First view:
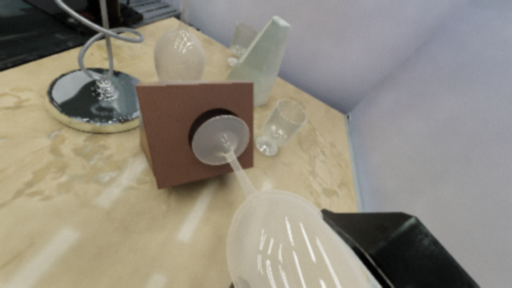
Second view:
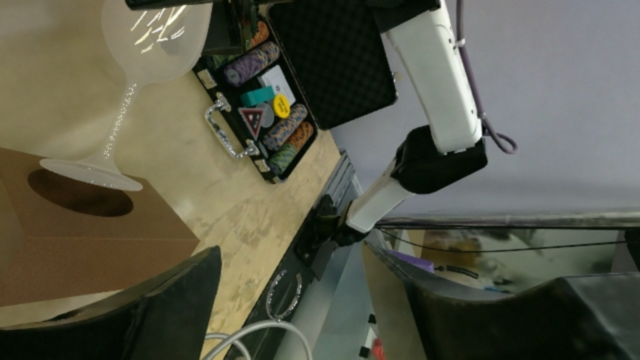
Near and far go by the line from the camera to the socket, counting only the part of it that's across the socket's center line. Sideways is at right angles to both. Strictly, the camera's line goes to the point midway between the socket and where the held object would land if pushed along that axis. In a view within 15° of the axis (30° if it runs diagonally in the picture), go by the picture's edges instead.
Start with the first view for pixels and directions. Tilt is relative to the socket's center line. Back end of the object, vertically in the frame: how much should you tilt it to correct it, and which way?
15°, up
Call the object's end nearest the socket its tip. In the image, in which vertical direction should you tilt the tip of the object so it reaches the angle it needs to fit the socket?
Down
